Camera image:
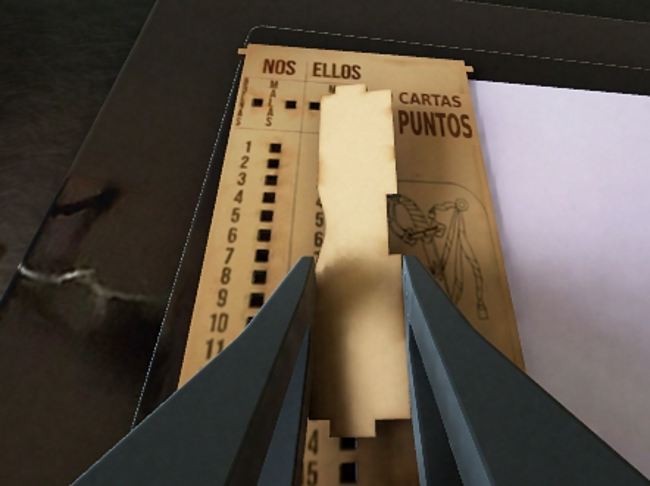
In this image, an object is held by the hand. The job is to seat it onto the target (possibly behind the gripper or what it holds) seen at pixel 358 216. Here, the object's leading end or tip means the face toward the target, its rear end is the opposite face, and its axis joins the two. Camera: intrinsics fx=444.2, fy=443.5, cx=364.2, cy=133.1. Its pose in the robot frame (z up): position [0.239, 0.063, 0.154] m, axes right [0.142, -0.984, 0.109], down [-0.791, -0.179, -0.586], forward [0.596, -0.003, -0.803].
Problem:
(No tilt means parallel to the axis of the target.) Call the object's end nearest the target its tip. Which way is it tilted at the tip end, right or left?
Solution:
right

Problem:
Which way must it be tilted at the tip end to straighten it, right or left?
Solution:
left

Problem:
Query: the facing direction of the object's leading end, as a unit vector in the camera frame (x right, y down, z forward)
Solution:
[0.12, 0.50, 0.86]

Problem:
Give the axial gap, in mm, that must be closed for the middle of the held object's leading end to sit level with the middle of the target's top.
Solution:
10.8 mm

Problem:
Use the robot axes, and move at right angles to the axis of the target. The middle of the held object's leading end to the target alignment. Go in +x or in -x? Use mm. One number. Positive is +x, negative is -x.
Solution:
8.9

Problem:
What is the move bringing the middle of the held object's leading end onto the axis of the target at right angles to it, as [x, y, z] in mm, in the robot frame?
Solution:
[8.9, 0.3, 0.0]

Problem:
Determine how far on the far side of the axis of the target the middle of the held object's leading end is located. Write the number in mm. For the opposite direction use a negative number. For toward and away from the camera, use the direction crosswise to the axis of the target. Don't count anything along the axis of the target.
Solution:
-8.9

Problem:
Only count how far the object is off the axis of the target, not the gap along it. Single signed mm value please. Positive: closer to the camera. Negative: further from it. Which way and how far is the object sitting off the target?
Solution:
8.9

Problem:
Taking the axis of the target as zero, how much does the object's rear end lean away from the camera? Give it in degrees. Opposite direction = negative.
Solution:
-8

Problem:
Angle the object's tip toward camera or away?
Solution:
toward

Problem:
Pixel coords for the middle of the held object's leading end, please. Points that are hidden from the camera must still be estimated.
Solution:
[358, 228]

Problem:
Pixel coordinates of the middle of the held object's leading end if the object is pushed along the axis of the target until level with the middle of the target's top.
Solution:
[354, 244]

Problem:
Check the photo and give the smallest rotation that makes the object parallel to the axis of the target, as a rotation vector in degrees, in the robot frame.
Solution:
[12, 7, 0]

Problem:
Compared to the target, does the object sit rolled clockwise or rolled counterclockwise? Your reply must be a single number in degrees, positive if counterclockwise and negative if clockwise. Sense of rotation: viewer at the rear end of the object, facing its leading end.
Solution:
0

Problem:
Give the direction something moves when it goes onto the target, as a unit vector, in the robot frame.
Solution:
[0.00, 0.00, -1.00]
